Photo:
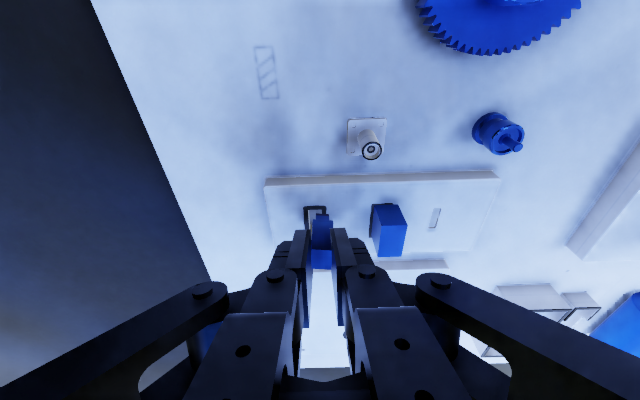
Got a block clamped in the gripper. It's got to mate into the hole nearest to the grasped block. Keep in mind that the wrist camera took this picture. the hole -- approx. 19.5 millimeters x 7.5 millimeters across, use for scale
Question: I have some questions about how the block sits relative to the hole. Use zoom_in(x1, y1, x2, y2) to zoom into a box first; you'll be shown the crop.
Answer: zoom_in(260, 190, 380, 310)
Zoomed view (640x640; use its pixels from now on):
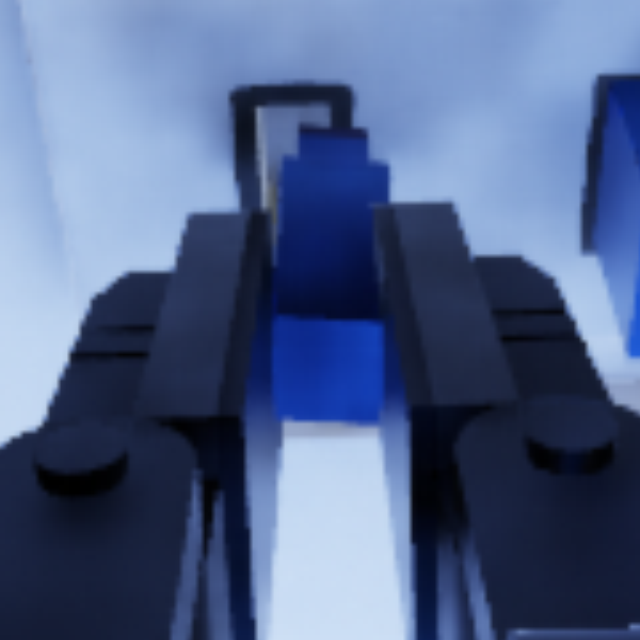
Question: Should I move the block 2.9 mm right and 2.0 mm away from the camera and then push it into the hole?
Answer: No. That move goes the wrong way. Tilt the block's tail end 13.0° away from the camera, pivoting on its leading end. Twist it 6.0° counterclockwise, as seen from its tail end. Shift the block 2.9 mm left and 2.0 mm away from the camera. Then slide it straight in.
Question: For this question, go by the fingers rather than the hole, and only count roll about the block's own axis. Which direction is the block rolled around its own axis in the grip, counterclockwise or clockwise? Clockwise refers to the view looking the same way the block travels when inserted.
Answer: clockwise
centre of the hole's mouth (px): (296, 180)
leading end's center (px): (326, 212)
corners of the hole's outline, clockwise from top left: (253, 105), (330, 103), (335, 249), (264, 251)
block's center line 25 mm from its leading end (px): (327, 363)
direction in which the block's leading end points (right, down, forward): [0.00, -0.38, 0.93]
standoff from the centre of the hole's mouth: 7.1 mm
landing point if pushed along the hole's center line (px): (325, 165)
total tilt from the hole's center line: 13.0°
